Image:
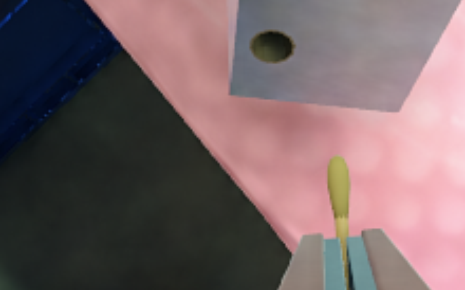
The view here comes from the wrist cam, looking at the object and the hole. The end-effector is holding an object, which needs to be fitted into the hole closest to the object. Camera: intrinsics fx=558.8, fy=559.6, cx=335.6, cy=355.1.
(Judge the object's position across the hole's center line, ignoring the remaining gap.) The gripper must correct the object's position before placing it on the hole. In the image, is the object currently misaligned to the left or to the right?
To the right

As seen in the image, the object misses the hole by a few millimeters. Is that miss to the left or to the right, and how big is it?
To the right, 12.2 mm

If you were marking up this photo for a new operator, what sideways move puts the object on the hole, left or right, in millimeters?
Left, 12.2 mm

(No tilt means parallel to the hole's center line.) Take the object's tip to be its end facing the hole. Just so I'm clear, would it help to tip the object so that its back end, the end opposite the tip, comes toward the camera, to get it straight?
Yes

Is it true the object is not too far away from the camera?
No

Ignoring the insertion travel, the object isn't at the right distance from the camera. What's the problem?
It's too far from the camera.

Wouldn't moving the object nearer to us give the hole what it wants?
Yes
